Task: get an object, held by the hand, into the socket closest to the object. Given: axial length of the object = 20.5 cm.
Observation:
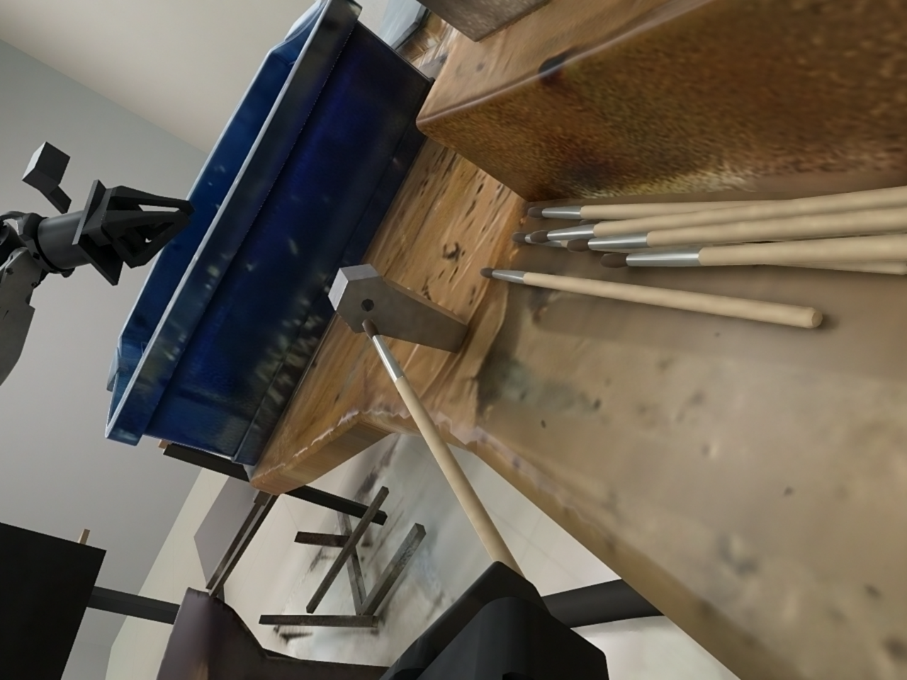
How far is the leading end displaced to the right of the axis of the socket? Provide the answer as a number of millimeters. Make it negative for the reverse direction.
-4.1
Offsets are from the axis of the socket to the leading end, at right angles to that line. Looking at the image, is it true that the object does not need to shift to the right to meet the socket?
No
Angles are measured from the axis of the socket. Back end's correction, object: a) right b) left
b
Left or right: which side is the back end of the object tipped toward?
Right
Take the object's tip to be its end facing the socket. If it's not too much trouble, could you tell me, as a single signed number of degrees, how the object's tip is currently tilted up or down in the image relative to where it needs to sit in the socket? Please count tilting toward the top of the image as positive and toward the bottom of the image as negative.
+13.8°
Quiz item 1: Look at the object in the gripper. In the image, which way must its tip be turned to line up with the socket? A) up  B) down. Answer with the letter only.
B
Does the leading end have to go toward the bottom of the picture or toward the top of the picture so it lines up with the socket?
Up
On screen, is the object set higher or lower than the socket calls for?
lower
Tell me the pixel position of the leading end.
(365, 319)
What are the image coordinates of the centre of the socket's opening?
(367, 305)
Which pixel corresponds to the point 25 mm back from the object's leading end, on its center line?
(381, 346)
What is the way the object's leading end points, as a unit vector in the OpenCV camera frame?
[-0.40, -0.53, 0.75]
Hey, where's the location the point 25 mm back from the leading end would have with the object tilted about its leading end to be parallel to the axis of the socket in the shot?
(375, 335)
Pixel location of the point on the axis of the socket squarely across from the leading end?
(373, 314)
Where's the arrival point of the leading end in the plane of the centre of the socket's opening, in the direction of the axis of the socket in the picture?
(359, 310)
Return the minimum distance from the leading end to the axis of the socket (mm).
4.7 mm
